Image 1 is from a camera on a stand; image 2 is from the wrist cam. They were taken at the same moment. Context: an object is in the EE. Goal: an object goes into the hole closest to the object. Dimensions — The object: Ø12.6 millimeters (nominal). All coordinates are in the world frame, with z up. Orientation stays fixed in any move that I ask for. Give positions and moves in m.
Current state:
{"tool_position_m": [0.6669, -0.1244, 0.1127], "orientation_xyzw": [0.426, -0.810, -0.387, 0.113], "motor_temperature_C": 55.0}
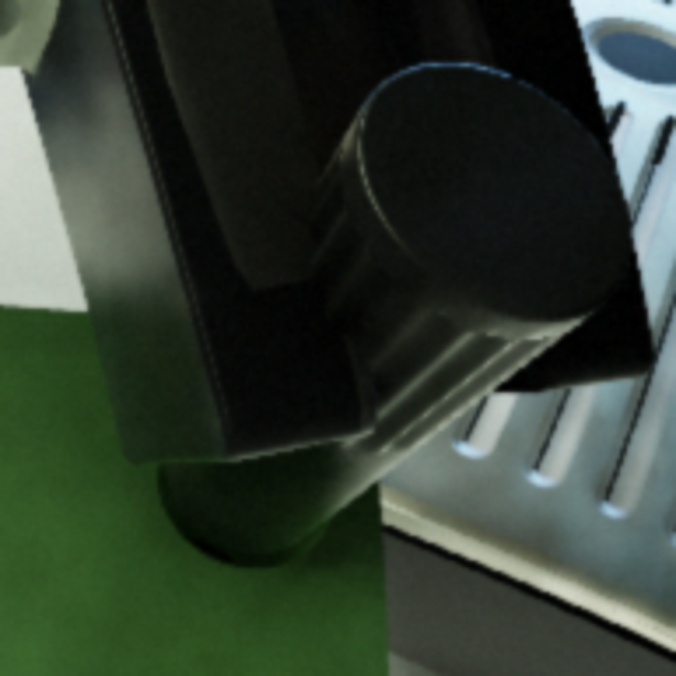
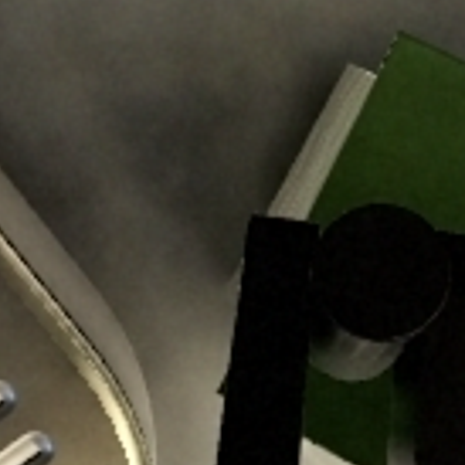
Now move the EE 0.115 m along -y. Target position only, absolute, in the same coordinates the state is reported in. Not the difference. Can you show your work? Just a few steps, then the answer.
Now at [0.6669, -0.1244, 0.1127]
Move by [0.0000, -0.1150, 0.0000]
x: 0.6669 + 0.0000 = 0.6669
y: -0.1244 - 0.1150 = -0.2394
z: 0.1127 + 0.0000 = 0.1127
Answer: [0.6669, -0.2394, 0.1127]
